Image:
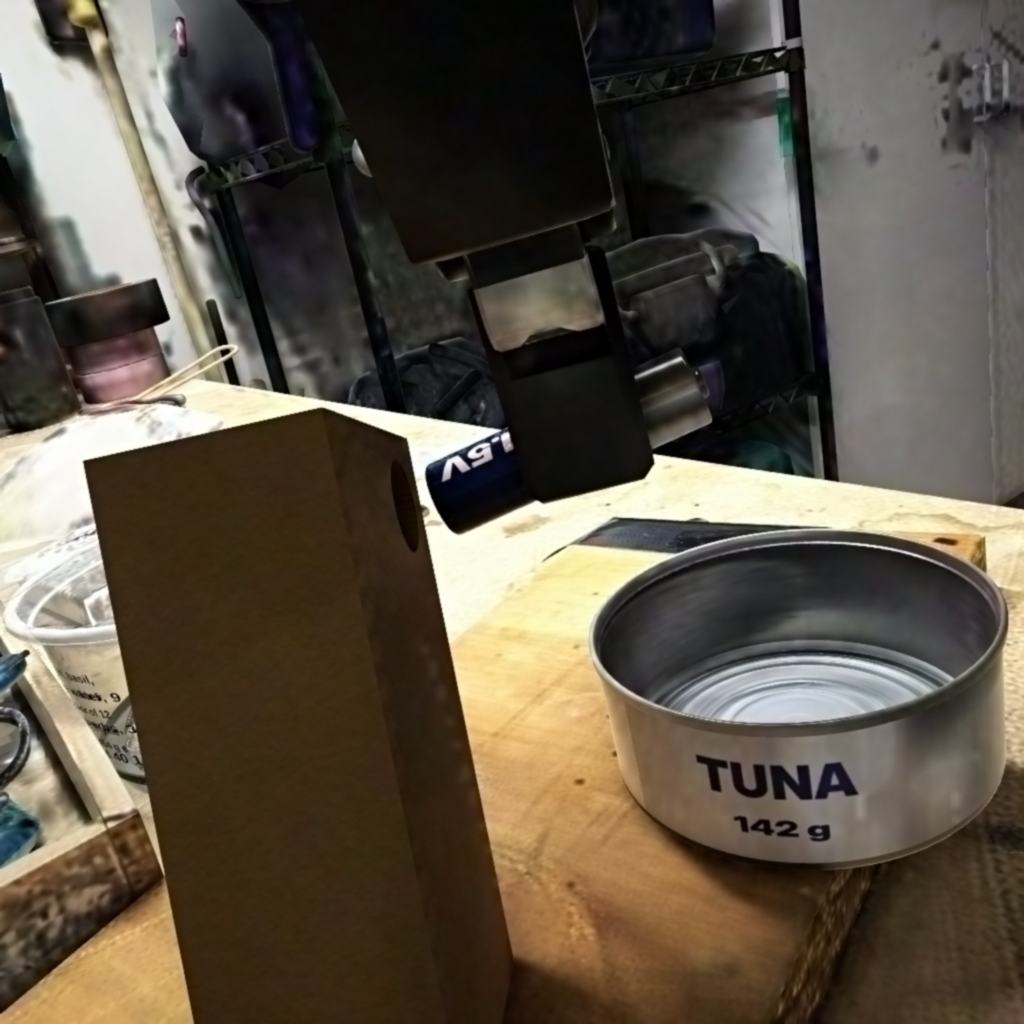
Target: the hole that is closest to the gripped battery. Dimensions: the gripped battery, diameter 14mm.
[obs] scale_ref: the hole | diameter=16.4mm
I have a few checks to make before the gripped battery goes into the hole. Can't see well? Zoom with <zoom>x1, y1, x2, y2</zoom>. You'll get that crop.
<zoom>370, 330, 730, 690</zoom>
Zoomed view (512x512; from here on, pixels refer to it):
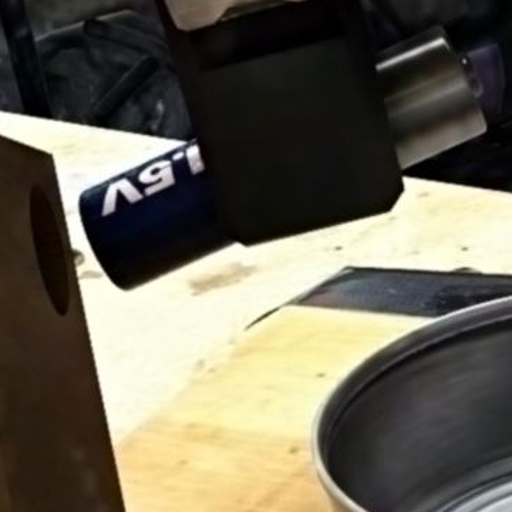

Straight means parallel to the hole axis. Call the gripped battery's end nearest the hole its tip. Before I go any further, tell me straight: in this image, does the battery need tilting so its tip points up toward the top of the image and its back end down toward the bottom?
Yes

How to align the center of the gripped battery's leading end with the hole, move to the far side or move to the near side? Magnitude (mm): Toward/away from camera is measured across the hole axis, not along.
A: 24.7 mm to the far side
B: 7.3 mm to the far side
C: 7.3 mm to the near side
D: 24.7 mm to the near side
C

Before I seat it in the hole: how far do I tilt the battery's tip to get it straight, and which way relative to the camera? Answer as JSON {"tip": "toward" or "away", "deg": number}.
{"tip": "toward", "deg": 6}

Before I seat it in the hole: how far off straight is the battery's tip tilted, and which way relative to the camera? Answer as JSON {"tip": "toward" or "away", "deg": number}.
{"tip": "away", "deg": 6}

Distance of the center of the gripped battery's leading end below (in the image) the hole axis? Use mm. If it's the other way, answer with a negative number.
+0.5

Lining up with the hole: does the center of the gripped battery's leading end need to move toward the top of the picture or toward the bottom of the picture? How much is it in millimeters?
0.5 mm up

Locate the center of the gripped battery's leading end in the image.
[103, 242]

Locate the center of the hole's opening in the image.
[50, 249]

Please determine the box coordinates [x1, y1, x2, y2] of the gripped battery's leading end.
[76, 193, 129, 293]

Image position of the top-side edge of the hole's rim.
[36, 183]

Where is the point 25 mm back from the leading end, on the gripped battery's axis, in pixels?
[282, 161]

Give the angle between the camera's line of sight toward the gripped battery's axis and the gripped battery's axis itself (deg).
75

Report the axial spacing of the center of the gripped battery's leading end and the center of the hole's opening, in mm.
5.3

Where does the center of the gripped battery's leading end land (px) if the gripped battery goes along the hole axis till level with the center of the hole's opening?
[62, 251]
